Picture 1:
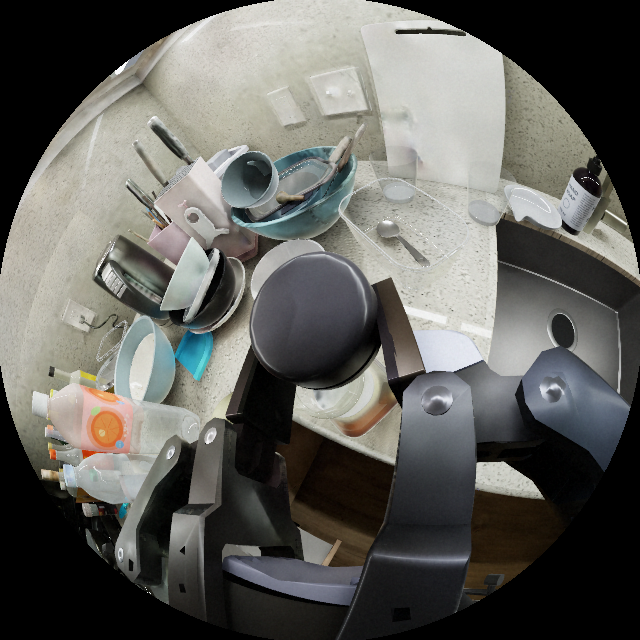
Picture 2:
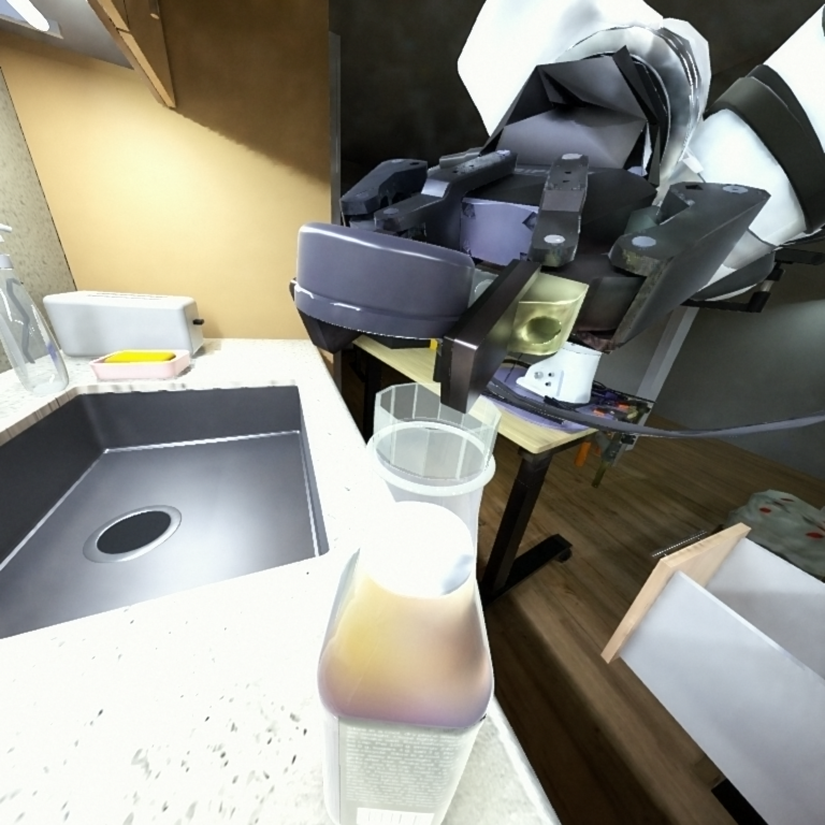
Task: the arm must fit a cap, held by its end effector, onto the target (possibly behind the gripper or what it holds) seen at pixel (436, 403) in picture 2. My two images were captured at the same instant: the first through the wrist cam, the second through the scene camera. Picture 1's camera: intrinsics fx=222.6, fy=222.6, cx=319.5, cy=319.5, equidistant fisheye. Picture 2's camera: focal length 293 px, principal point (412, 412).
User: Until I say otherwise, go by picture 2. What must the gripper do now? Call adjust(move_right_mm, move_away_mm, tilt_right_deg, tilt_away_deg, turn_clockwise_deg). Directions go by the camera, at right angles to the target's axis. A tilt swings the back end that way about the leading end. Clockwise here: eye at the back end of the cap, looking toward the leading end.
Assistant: adjust(15.9, 0.6, -5, 4, 0)
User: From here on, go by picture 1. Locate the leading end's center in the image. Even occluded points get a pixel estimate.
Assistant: (323, 327)
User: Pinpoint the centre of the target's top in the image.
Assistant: (313, 373)
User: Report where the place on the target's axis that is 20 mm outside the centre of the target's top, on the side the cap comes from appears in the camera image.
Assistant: (292, 363)
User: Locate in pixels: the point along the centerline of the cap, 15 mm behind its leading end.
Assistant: (300, 308)
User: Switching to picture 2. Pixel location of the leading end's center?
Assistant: (383, 314)
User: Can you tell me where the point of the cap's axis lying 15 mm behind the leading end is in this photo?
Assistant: (392, 245)
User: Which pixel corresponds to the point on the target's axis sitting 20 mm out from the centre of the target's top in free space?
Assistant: (447, 329)
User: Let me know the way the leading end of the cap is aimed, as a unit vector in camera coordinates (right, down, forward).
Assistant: [-0.17, 0.87, 0.46]
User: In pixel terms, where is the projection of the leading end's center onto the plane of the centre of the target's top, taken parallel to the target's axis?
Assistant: (379, 398)
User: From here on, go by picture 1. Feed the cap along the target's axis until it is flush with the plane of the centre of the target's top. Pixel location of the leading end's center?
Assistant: (340, 345)
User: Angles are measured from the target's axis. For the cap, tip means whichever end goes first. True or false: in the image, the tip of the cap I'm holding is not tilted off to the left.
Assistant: True
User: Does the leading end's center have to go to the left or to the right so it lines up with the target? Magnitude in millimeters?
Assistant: Left, 11.6 mm
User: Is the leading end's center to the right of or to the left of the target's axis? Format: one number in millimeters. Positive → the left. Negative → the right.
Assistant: -11.6
